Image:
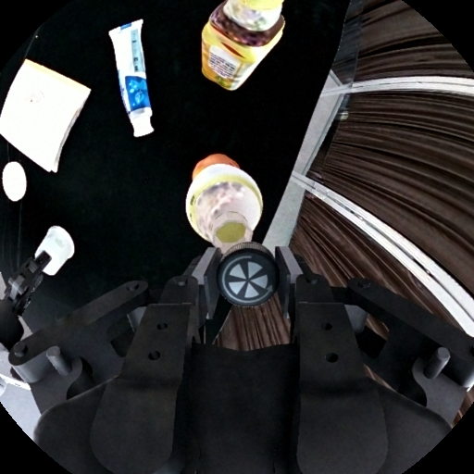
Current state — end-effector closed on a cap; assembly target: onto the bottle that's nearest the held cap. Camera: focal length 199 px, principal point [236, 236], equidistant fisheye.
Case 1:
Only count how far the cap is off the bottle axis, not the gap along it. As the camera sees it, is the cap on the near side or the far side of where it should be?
the far side

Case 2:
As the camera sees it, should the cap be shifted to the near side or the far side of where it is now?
the near side

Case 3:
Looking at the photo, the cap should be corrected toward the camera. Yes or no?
Yes

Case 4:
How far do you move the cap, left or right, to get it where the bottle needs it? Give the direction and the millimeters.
3.7 mm left

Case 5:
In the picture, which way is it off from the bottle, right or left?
right

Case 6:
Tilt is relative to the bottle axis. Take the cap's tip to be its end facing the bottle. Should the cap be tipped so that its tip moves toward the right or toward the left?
Its tip should move toward the left.

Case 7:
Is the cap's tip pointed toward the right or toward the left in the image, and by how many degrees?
Toward the right, 6.6°

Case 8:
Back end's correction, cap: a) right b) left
a

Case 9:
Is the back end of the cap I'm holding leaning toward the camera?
Yes.

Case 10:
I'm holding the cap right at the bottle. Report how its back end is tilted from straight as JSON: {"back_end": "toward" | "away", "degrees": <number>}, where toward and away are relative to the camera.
{"back_end": "toward", "degrees": 21.4}
